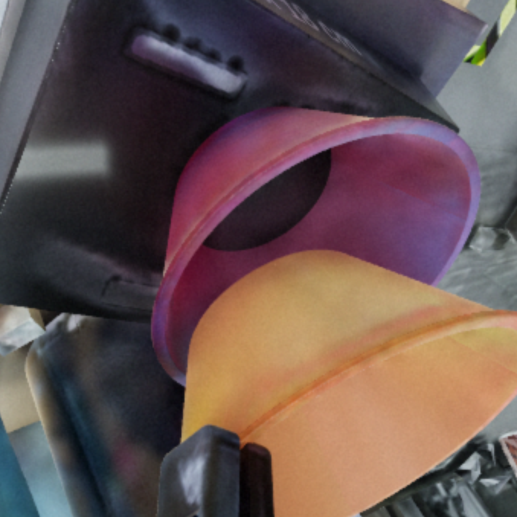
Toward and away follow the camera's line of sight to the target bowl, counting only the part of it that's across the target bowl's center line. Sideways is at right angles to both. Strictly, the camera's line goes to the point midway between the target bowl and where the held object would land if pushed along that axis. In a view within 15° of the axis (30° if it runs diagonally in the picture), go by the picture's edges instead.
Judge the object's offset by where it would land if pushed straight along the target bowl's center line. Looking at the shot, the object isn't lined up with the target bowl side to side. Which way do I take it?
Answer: Right
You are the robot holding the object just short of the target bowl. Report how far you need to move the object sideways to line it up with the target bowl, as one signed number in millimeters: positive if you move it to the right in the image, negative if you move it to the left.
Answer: +19.7 mm
